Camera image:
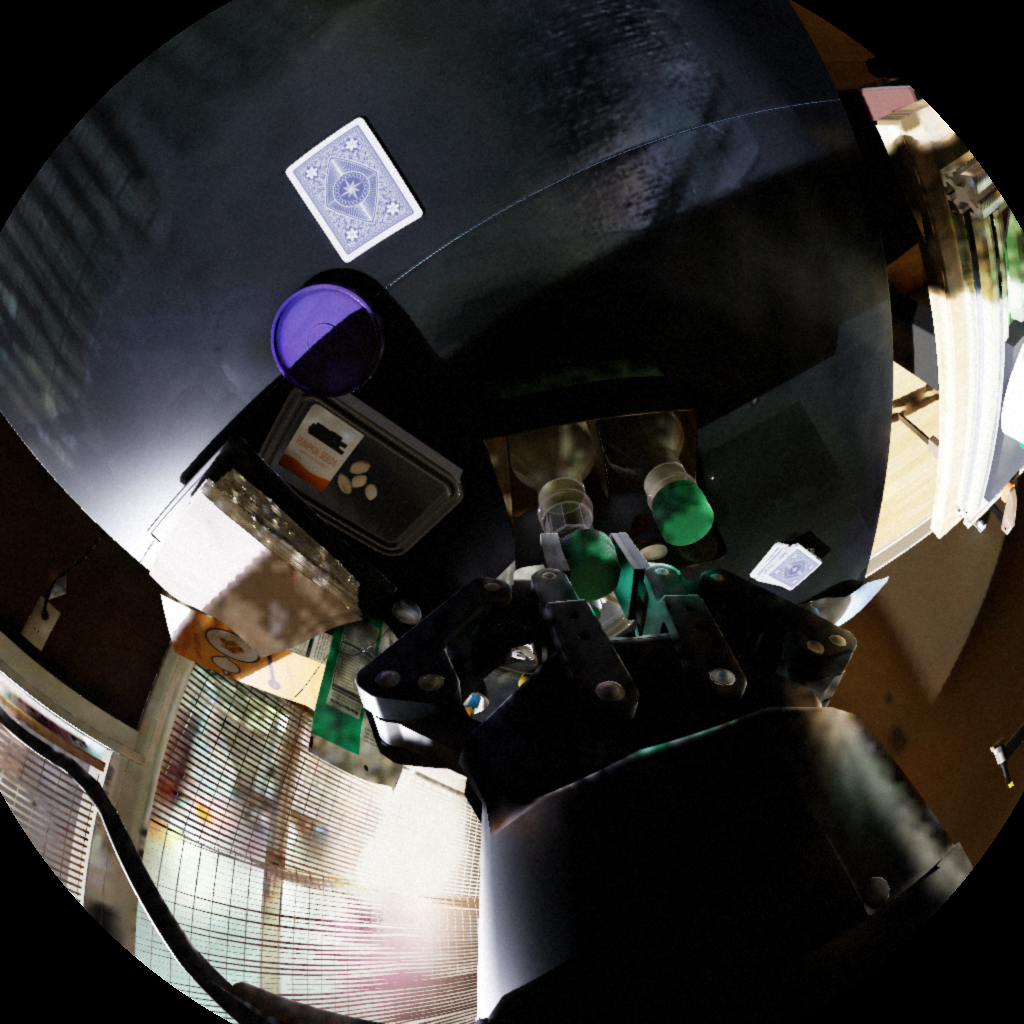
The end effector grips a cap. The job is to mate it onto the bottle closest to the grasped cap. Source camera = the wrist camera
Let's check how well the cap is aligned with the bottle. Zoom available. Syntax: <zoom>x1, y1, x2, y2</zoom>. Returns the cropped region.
<zoom>520, 490, 630, 600</zoom>
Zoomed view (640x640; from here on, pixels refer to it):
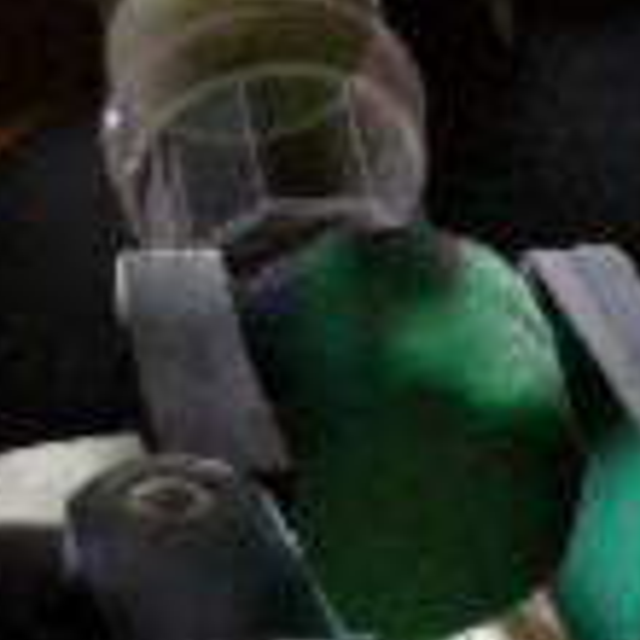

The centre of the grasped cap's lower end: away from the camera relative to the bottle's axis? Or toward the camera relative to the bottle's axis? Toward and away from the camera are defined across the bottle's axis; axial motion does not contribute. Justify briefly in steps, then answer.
Leading end at (374, 362), bottle at (300, 296)
Gap along the axis ≈ 4.7 mm
Pushed straight on, it lands at (364, 316)
Its miss has a component of 32.9 px away from the camera
Scale that way ≈ 9.28 px/mm
Offset = 32.9 / 9.28 = 3.5 mm
So: away

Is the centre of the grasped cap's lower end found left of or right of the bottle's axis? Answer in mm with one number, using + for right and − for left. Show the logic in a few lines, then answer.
Leading end at (374, 362), bottle at (300, 296)
Gap along the axis ≈ 4.7 mm
Pushed straight on, it lands at (364, 316)
Its miss has a component of 58.4 px right
Scale that way ≈ 13.5 px/mm
Offset = 58.4 / 13.5 = 4.3 mm
So: 4.3

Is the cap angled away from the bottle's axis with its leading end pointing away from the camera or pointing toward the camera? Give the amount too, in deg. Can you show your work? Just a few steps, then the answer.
Leading end at (374, 362)
10 mm back along its center line: (396, 454)
If it were straight, that would be at (397, 465)
The difference has a component of 10.8 px toward the camera
At about 9.04 px/mm, that's 10.8 / 9.04 = 1.2 mm
Its tail end leans asin(1.2 / 10) = 7° that way, so its leading end points away from the camera
So: 7° away
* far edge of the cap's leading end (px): (398, 482)
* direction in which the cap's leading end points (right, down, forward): [-0.01, -0.56, 0.83]
